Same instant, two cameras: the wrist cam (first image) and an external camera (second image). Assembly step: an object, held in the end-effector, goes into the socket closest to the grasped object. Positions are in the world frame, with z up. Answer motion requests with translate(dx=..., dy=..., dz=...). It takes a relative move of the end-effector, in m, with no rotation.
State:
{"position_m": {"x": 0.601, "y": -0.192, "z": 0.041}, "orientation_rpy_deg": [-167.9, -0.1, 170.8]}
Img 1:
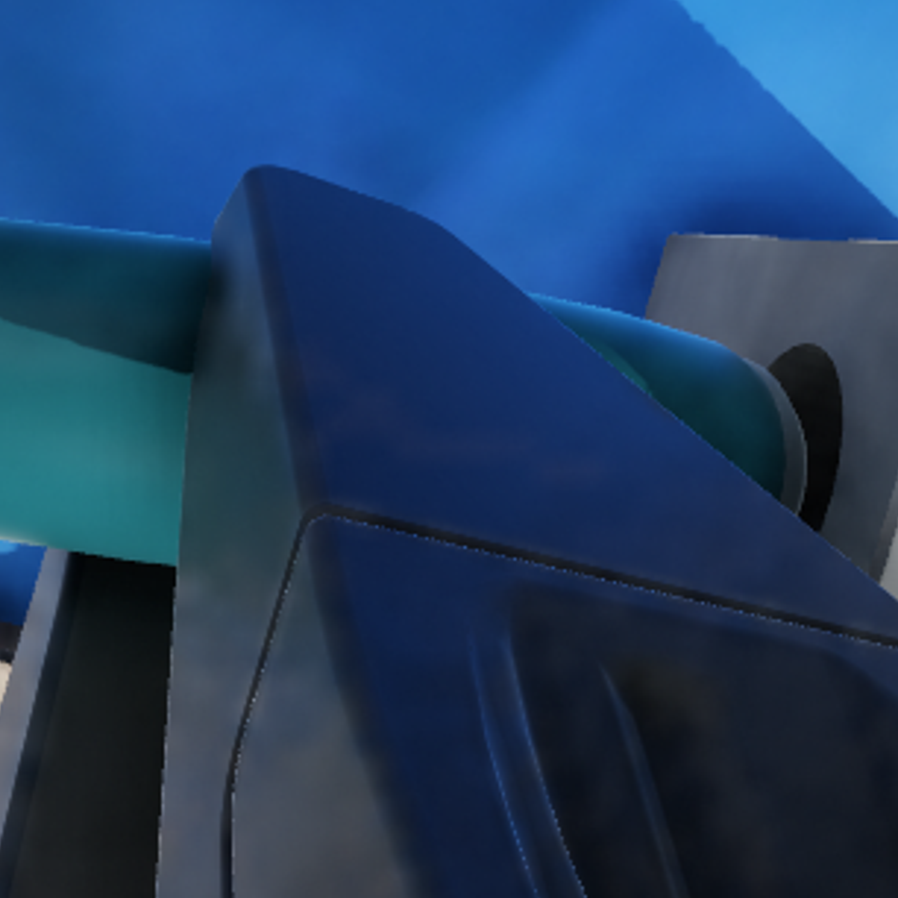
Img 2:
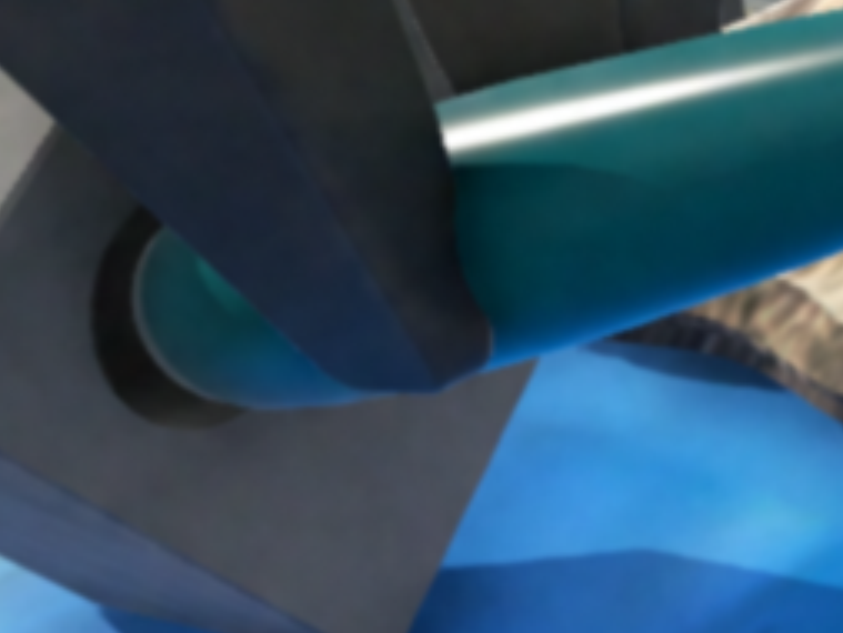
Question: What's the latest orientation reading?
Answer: [-167.9, -0.1, 170.8]
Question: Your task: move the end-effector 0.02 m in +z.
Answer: translate(dx=0.000, dy=0.000, dz=0.020)
